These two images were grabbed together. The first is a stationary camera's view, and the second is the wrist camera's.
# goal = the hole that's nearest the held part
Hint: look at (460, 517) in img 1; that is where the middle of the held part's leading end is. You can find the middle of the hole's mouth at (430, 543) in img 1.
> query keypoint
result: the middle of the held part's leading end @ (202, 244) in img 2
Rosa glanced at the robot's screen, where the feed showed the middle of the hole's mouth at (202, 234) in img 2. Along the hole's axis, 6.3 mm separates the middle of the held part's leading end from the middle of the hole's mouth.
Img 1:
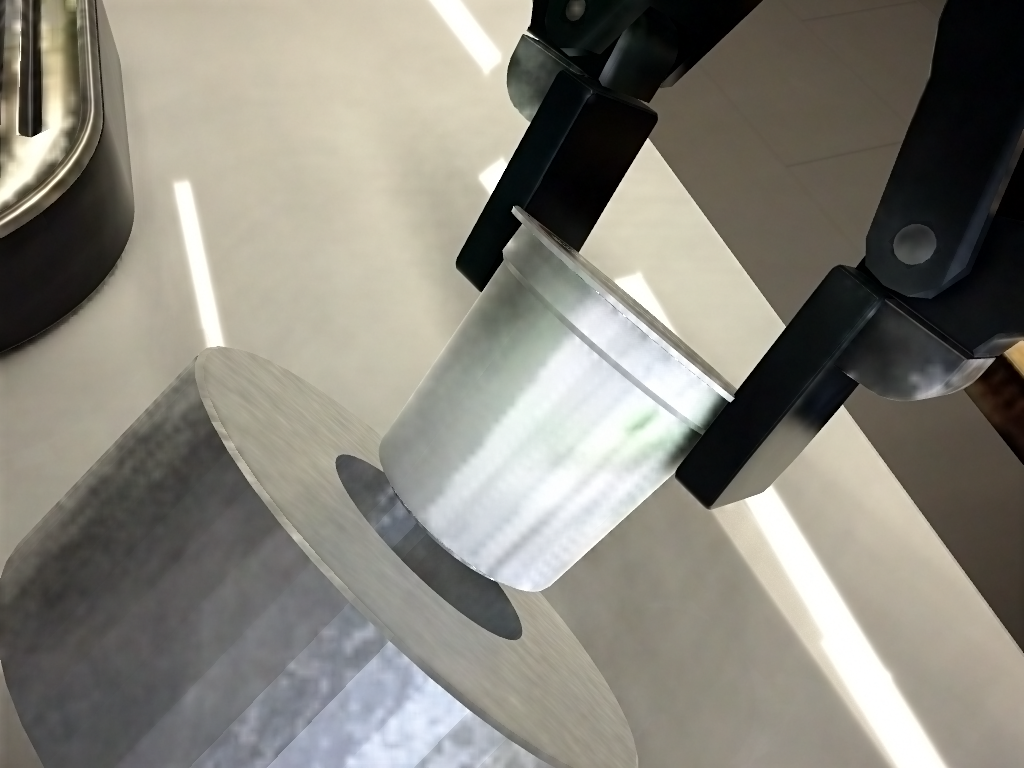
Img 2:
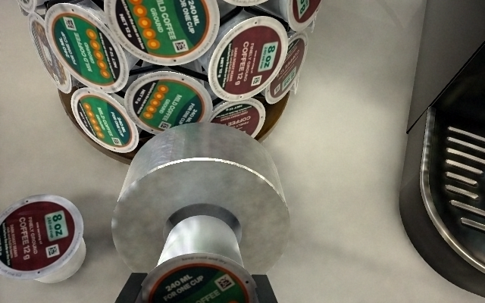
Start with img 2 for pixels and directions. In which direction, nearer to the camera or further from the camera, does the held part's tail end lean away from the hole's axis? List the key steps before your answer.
Leading end at (202, 244)
30 mm back along its center line: (200, 282)
If it were straight, that would be at (200, 291)
The difference has a component of 7.9 px nearer to the camera
At about 1.56 px/mm, that's 7.9 / 1.56 = 5.1 mm
Its tail end leans asin(5.1 / 30) = 10° that way, so its leading end points further from the camera
Final answer: nearer

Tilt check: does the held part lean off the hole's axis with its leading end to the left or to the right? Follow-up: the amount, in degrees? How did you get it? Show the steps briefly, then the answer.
Leading end at (202, 244)
30 mm back along its center line: (200, 282)
If it were straight, that would be at (200, 291)
The difference has a component of 0.9 px to the left
At about 2.25 px/mm, that's 0.9 / 2.25 = 0.4 mm
Its tail end leans asin(0.4 / 30) = 1° that way, so its leading end points to the right
Final answer: right, 1°
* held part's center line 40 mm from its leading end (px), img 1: (621, 331)
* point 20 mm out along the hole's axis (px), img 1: (516, 455)
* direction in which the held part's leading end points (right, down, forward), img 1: [-0.64, 0.75, 0.18]
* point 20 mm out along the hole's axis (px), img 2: (202, 262)
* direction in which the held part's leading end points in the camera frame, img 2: [-0.07, -0.34, 0.94]
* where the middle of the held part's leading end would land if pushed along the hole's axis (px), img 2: (202, 235)
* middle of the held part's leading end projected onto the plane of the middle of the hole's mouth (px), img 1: (433, 545)
